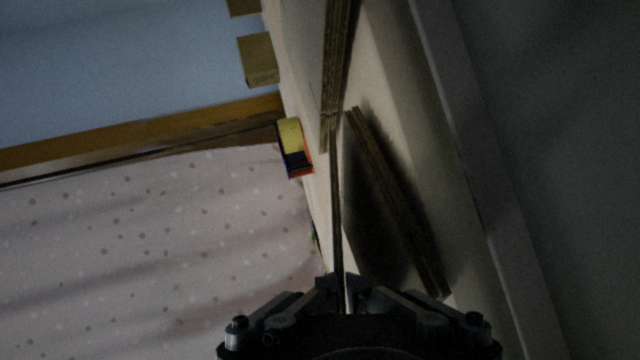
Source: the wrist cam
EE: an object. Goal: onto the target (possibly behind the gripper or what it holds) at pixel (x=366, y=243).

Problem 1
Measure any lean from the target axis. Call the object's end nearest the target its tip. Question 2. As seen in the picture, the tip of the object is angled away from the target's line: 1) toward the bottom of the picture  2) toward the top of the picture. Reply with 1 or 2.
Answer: 1
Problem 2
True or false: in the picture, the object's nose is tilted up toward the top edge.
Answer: False
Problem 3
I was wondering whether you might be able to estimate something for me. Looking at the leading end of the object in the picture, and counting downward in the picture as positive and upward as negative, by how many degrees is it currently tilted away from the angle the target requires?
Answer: +14.3°
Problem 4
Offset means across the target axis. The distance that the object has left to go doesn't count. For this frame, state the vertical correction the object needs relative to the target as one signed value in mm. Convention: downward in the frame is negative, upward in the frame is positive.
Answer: +17.9 mm
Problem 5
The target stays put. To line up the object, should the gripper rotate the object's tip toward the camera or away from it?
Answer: Rotate the tip 4.7° away from the camera.
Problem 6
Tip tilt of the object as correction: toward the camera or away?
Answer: As correction, the tip should be tilted 4.7° away from the camera.
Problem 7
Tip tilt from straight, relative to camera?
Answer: 4.7° toward the camera.
